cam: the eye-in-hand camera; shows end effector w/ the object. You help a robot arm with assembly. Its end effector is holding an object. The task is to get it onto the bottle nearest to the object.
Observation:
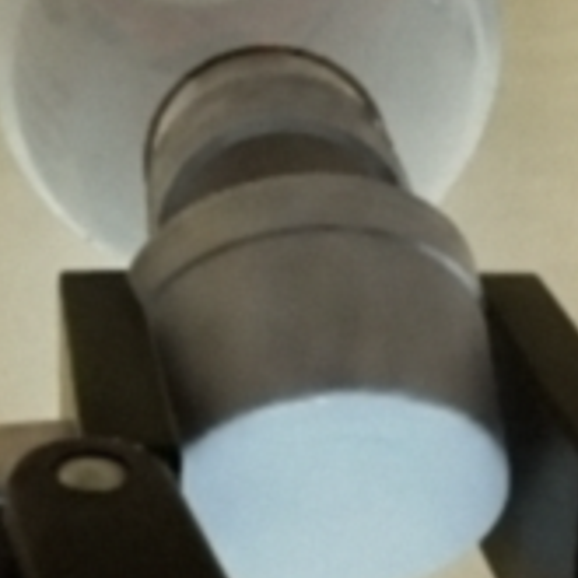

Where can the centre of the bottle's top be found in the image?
[283, 234]
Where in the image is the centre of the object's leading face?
[295, 297]
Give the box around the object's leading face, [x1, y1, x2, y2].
[120, 171, 475, 407]
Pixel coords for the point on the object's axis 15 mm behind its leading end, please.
[318, 426]
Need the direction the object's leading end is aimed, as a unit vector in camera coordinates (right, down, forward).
[0.01, -0.66, 0.75]
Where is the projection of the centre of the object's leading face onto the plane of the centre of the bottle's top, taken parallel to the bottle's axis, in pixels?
[283, 242]
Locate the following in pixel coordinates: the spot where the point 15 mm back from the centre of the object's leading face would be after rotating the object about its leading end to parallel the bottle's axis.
[313, 371]
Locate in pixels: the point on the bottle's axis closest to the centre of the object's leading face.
[295, 288]
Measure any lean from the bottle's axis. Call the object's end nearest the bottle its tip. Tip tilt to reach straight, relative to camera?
24° away from the camera.
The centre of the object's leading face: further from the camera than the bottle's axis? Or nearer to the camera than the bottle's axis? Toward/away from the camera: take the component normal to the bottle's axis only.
Further
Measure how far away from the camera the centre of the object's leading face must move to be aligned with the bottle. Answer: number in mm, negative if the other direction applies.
-0.9
